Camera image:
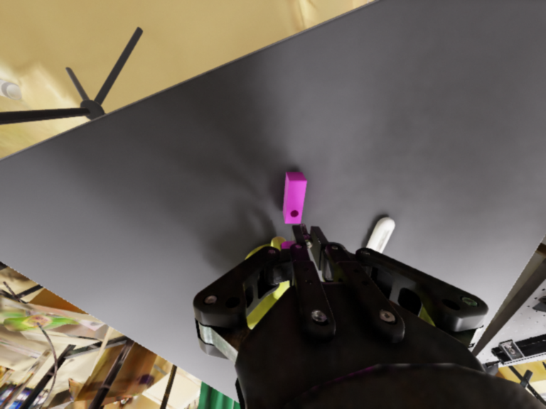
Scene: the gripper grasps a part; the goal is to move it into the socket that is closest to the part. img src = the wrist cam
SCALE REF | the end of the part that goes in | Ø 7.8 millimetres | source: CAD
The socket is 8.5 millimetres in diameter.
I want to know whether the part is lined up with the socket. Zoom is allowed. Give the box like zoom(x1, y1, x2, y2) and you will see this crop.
zoom(250, 180, 350, 280)
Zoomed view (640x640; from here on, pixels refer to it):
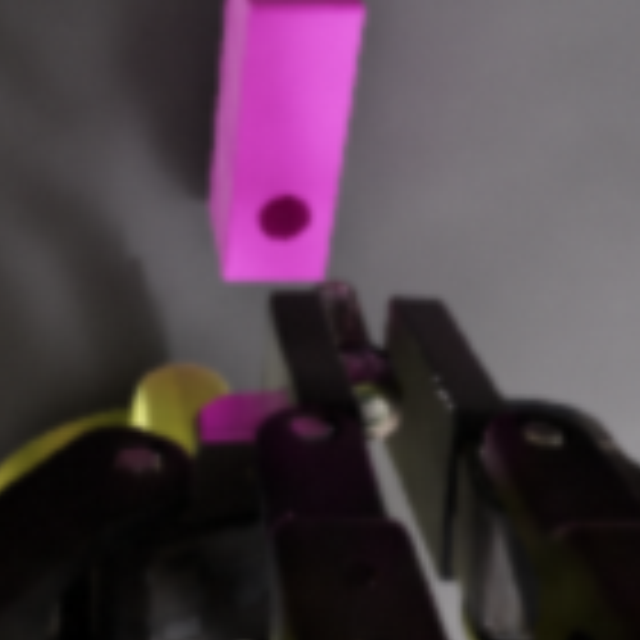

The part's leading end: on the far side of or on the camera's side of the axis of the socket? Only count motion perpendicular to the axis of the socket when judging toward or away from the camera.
far side

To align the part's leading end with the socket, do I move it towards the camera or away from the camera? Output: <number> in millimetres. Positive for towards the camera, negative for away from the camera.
+9.1

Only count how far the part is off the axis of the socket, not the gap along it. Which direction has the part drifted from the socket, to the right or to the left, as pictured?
It has drifted to the right.
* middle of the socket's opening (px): (284, 218)
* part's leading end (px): (331, 300)
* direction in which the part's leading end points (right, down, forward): [-0.04, -0.53, 0.85]
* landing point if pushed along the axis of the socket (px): (316, 255)
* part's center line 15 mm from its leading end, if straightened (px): (351, 365)
